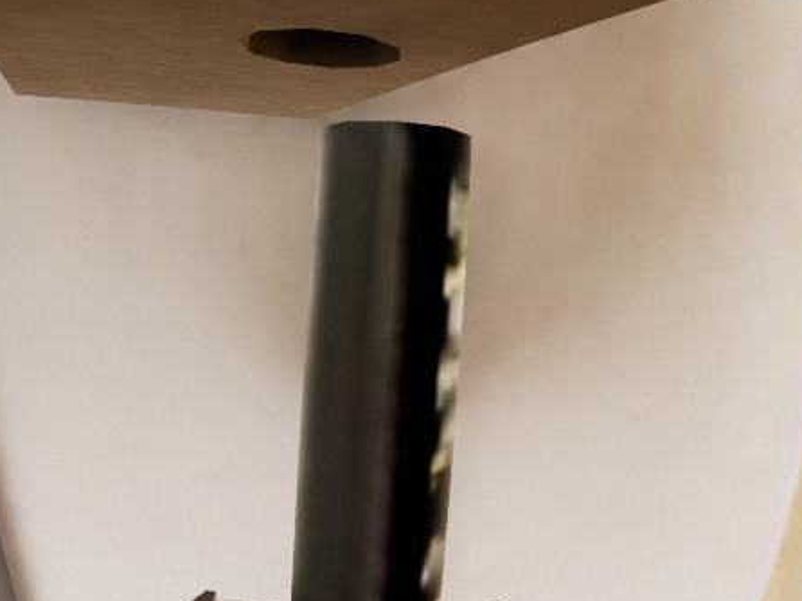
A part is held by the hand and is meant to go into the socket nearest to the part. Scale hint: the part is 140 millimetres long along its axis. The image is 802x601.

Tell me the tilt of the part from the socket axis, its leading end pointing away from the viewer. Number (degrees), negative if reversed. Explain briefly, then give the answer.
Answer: If it were straight, the part would be seen about 84° from end-on
It's seen about 84° from end-on
Its rear end leans 84 - 84 = 0°
Answer: 0

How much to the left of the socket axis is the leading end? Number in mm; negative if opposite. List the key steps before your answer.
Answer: Leading end at [398, 130], socket at [323, 50]
Gap along the axis ≈ 4.9 mm
Pushed straight in, it lands at [403, 54]
Its miss has a component of 80.2 px to the right
Scale that way ≈ 15.89 px/mm
Offset = 80.2 / 15.89 = 5.0 mm
Answer: -5.0

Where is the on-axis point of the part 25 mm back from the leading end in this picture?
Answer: [374, 516]

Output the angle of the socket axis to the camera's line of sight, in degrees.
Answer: 78°
